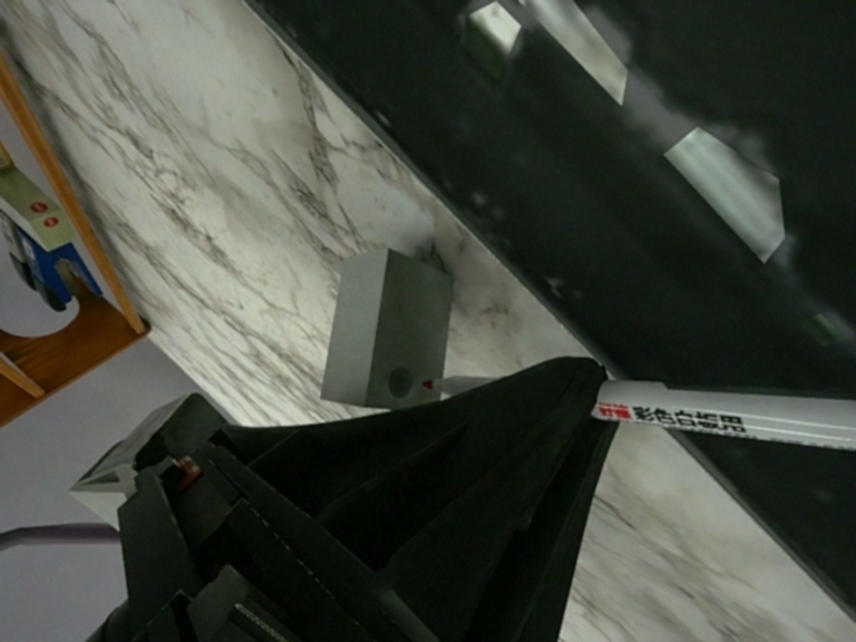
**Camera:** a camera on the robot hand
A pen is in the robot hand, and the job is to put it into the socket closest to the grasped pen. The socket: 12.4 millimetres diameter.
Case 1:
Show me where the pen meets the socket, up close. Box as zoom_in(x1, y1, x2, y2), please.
zoom_in(360, 320, 500, 460)
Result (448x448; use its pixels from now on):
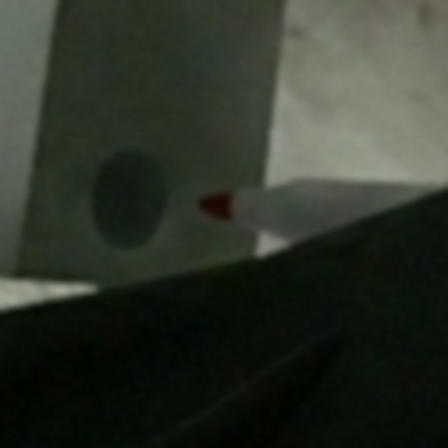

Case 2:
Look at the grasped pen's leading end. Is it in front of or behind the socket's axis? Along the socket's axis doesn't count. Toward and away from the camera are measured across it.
Behind

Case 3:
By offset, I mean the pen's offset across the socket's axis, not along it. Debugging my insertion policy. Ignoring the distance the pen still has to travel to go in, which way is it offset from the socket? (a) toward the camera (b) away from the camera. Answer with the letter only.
b

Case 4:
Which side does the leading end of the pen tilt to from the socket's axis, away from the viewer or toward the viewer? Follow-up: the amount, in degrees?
Toward, 0.3°

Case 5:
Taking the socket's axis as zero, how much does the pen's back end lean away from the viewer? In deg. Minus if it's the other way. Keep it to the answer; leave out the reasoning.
0.3
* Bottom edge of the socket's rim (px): (124, 250)
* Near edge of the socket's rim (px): (91, 194)
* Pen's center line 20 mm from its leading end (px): (327, 215)
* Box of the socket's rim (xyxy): [91, 147, 166, 250]
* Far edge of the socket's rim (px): (166, 203)
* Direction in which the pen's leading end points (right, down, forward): [-0.72, 0.05, 0.69]
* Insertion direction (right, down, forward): [-0.72, 0.03, 0.69]

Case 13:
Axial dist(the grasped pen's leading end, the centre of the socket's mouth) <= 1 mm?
No
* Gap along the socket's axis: 4.2 mm
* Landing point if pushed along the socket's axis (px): (177, 201)
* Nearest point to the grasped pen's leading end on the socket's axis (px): (153, 201)
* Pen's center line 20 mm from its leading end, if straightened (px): (326, 218)
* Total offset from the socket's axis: 8.0 mm
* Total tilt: 1.1°
